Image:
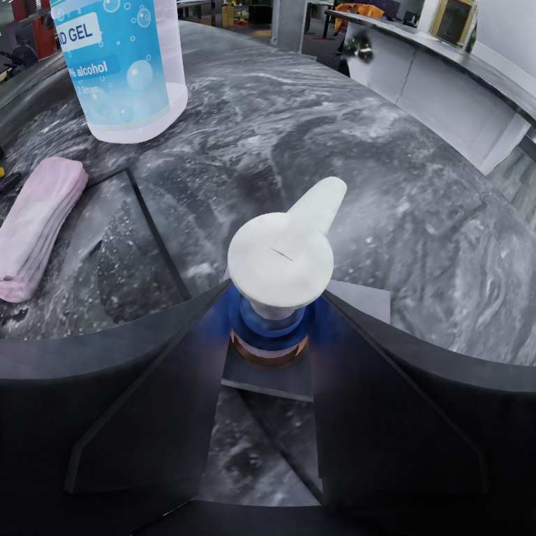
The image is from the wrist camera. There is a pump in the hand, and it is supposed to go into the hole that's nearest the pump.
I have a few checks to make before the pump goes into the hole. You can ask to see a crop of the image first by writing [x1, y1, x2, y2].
[160, 140, 400, 380]
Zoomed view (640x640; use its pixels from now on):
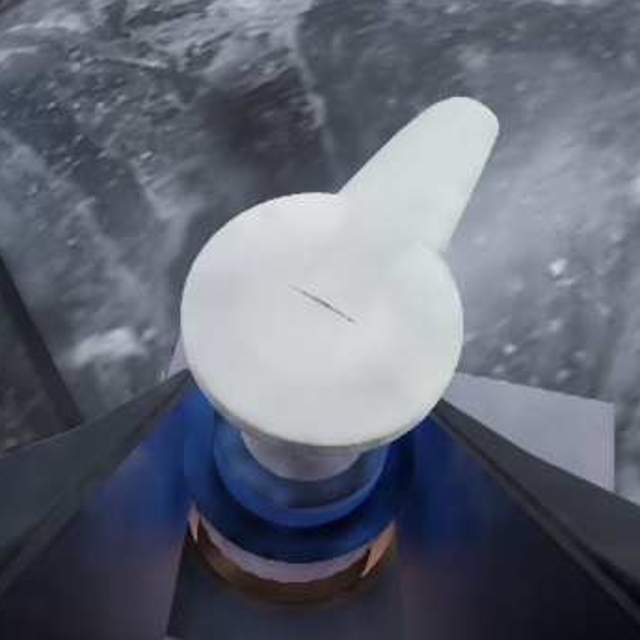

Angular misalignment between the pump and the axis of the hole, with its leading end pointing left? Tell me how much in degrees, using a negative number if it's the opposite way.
-1

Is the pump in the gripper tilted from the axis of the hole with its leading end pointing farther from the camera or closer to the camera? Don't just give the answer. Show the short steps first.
Leading end at (294, 486)
50 mm back along its center line: (318, 342)
If it were straight, that would be at (329, 318)
The difference has a component of 25.0 px closer to the camera
At about 9.67 px/mm, that's 25.0 / 9.67 = 2.6 mm
Its rear end leans asin(2.6 / 50) = 3° that way, so its leading end points farther from the camera
Answer: Farther

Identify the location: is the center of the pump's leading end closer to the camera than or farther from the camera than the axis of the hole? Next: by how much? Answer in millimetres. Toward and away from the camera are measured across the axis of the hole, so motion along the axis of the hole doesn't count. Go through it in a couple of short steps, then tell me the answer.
Leading end at (294, 486), hole at (293, 496)
Gap along the axis ≈ 4.7 mm
Pushed straight in, it lands at (292, 495)
Its miss has a component of 1.3 px farther from the camera
Scale that way ≈ 5.97 px/mm
Offset = 1.3 / 5.97 = 0.2 mm
Answer: Farther, 0.2 mm

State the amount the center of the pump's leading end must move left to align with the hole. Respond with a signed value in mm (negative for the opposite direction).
-0.2

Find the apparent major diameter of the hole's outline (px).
212 px

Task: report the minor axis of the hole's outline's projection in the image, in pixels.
199 px

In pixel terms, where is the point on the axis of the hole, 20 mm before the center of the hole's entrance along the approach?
(302, 454)

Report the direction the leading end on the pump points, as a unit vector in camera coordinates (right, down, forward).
[-0.04, 0.44, 0.90]

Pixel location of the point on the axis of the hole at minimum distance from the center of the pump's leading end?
(295, 487)
